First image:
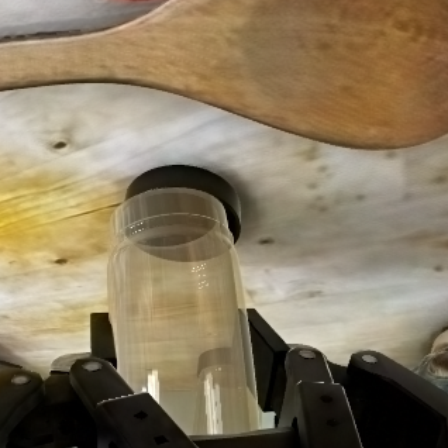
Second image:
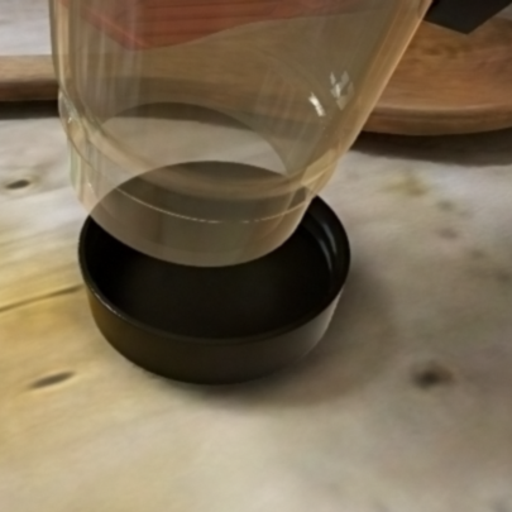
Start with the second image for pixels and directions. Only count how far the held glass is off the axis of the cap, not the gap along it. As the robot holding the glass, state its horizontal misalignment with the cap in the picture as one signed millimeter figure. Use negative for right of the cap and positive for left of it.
+4.5 mm
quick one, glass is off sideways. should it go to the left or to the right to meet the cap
to the right
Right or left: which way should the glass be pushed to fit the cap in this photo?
It should be pushed to the right.
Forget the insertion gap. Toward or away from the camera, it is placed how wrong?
Too far away from the camera
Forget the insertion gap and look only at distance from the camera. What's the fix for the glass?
Move it toward the camera.
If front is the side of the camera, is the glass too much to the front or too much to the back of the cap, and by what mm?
Too much to the back, 11.3 mm.
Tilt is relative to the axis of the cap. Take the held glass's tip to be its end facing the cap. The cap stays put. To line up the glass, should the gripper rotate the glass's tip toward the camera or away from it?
Rotate the tip 7° toward the camera.
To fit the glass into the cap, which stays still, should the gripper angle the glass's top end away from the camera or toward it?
Angle the top end 7 degrees away from the camera.
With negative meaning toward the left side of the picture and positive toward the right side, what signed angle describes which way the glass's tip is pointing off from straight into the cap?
-10°
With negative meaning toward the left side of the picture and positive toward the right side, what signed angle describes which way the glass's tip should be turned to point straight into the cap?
+10°
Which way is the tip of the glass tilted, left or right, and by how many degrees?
Left, 10 degrees
